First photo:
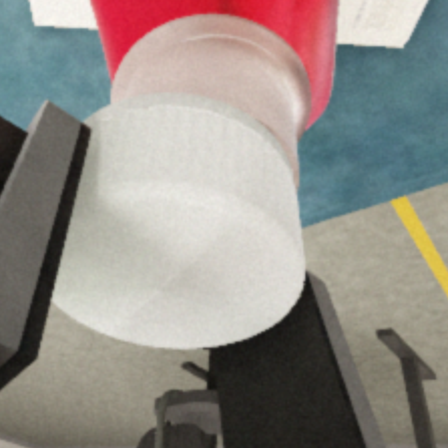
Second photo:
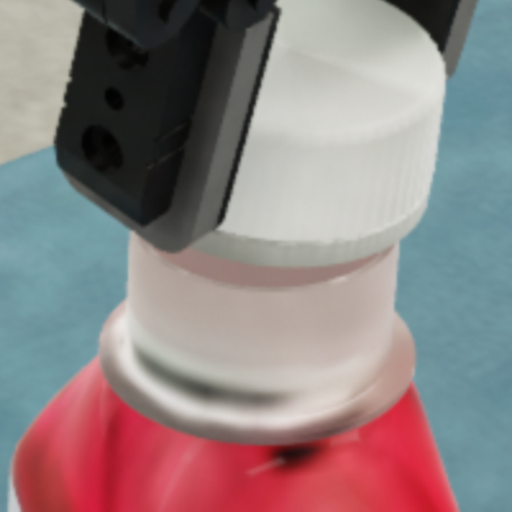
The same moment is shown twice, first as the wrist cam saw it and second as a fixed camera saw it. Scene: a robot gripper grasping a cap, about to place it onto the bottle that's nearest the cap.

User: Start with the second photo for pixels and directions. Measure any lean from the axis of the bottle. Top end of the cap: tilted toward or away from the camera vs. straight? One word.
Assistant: toward
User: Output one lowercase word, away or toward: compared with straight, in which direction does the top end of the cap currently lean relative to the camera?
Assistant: toward
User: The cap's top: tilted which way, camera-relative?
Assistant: Toward the camera.
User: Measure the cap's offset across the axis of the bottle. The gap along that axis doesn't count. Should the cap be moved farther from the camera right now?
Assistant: No
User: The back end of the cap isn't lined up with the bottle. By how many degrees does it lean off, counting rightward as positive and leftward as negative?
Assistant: +4°
